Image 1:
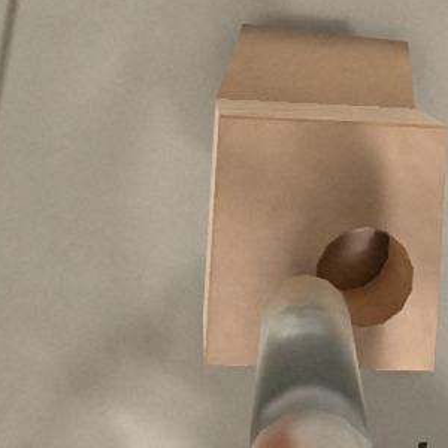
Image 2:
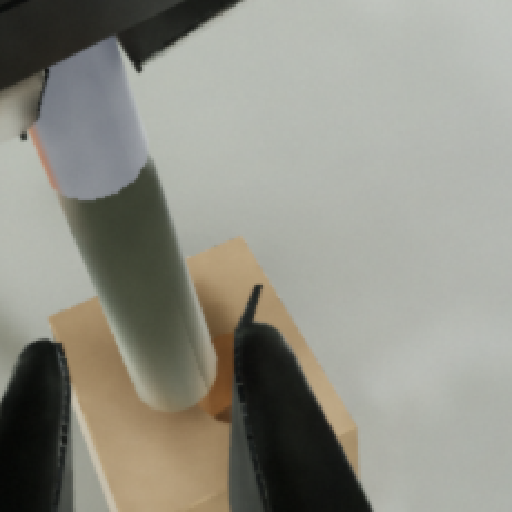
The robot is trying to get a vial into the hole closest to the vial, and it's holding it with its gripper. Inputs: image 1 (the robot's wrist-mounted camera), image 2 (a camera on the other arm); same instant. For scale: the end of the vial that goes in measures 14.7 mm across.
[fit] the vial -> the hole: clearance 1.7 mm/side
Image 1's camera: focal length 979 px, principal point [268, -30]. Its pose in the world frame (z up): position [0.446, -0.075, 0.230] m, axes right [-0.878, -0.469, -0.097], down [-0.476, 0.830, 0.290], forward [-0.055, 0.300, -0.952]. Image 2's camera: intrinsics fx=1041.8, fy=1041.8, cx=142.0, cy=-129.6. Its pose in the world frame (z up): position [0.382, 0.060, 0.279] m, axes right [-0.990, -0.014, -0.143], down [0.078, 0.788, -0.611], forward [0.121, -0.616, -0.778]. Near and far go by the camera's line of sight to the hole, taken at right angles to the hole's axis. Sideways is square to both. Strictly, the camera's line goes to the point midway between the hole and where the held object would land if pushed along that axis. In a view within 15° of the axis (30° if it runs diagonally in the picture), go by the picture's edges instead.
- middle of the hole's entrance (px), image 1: [364, 277]
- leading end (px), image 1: [305, 317]
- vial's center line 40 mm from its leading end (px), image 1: [308, 422]
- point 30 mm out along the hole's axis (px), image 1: [399, 335]
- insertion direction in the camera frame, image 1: [-0.08, 0.02, 1.00]
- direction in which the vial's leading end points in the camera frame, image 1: [0.03, 0.02, 1.00]
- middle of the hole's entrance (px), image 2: [240, 376]
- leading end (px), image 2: [175, 372]
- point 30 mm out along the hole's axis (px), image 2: [225, 266]
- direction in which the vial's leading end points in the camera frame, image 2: [0.22, 0.81, 0.54]
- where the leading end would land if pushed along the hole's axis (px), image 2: [184, 419]
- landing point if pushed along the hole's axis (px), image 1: [296, 292]

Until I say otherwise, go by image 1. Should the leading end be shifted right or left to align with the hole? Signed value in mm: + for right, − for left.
12

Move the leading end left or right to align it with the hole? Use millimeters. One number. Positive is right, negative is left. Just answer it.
12

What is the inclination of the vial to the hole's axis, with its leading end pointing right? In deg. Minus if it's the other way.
5

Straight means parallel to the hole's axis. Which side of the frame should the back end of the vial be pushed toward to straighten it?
Right

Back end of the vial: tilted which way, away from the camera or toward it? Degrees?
Toward the camera, 3°

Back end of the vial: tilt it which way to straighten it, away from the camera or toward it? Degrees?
Away from the camera, 3°

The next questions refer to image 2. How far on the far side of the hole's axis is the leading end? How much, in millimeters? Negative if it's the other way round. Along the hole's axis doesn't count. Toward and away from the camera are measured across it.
-6

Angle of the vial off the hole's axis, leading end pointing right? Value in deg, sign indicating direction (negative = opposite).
5

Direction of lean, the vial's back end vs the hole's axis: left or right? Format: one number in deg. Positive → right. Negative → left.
-5
